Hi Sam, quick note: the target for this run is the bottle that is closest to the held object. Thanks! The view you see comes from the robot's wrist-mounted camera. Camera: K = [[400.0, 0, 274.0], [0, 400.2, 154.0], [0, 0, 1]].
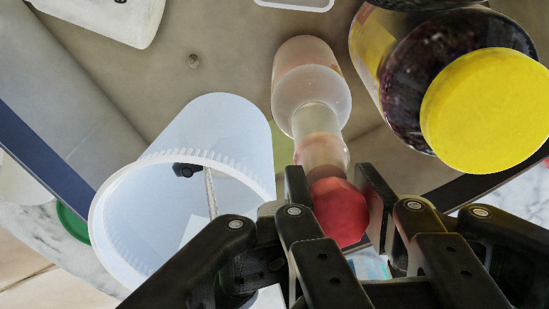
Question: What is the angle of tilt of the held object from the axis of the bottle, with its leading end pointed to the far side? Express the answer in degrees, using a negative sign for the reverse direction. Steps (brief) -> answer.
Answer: Leading end at (330, 205)
10 mm back along its center line: (336, 215)
If it were straight, that would be at (333, 220)
The difference has a component of 4.7 px to the near side
At about 2.06 px/mm, that's 4.7 / 2.06 = 2.3 mm
Its tail end leans asin(2.3 / 10) = 13° that way, so its leading end points to the far side
Final answer: 13

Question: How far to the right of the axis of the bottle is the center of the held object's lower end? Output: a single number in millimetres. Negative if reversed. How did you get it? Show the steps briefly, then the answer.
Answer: Leading end at (330, 205), bottle at (326, 182)
Gap along the axis ≈ 9.2 mm
Pushed straight on, it lands at (328, 192)
Its miss has a component of 0.6 px right
Scale that way ≈ 2.36 px/mm
Offset = 0.6 / 2.36 = 0.3 mm
Final answer: 0.3

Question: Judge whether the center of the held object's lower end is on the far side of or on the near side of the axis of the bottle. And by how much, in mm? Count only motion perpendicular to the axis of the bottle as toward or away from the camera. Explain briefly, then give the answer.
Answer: Leading end at (330, 205), bottle at (326, 182)
Gap along the axis ≈ 9.2 mm
Pushed straight on, it lands at (328, 192)
Its miss has a component of 10.2 px to the far side
Scale that way ≈ 1.95 px/mm
Offset = 10.2 / 1.95 = 5.2 mm
Final answer: 5.2 mm to the far side

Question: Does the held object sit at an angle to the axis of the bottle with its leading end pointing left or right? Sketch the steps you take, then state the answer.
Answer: Leading end at (330, 205)
10 mm back along its center line: (336, 215)
If it were straight, that would be at (333, 220)
The difference has a component of 3.5 px right
At about 2.61 px/mm, that's 3.5 / 2.61 = 1.3 mm
Its tail end leans asin(1.3 / 10) = 7° that way, so its leading end points left
Final answer: Left
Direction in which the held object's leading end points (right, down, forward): [-0.07, -0.24, 0.97]
